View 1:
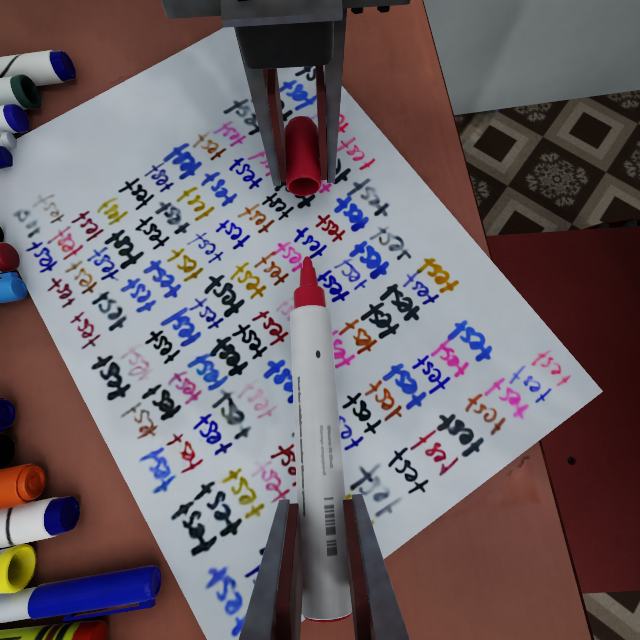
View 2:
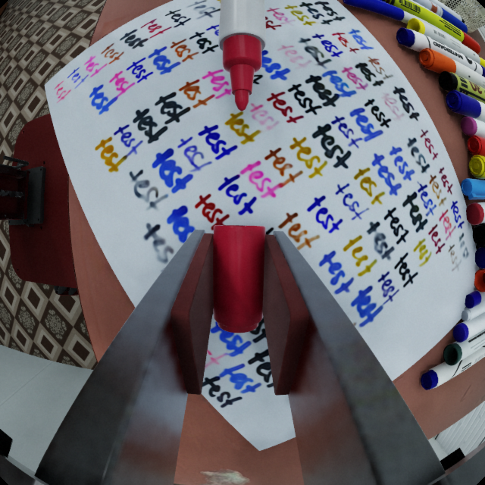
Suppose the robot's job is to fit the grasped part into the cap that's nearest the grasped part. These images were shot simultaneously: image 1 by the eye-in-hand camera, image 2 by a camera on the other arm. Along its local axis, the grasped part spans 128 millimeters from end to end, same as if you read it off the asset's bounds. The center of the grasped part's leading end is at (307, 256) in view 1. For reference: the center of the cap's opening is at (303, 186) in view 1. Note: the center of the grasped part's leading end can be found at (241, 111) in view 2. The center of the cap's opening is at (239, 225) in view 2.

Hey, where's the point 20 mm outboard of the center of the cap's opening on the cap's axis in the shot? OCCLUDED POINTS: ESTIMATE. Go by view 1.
(305, 225)

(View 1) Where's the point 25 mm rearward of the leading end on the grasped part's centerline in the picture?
(310, 309)

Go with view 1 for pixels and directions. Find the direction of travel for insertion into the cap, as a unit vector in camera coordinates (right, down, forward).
[-0.05, -0.97, 0.24]

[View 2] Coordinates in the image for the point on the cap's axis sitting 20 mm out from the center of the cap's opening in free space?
(240, 163)

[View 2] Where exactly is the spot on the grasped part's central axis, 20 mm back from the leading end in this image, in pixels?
(242, 60)

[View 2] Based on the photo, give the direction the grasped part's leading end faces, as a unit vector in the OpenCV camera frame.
[-0.01, 0.98, 0.22]

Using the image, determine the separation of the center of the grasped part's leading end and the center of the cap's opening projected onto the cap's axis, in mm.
37

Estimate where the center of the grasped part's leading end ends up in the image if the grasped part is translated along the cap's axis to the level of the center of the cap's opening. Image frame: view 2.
(239, 225)

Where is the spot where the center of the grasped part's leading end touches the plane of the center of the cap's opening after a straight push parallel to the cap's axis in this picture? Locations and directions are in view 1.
(303, 181)

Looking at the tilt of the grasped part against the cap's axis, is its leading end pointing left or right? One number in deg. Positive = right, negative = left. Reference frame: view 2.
1

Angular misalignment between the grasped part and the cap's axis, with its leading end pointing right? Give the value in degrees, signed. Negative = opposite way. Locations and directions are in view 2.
1

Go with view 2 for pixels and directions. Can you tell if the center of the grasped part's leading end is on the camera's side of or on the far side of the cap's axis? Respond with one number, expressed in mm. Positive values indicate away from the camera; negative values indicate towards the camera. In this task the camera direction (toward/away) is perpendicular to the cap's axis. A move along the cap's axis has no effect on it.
-4

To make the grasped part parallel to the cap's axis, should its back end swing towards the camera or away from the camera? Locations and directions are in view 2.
Away

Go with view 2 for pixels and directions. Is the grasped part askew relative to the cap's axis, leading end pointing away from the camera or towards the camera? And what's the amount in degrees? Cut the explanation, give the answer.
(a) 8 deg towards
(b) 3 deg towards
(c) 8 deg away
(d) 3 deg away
c
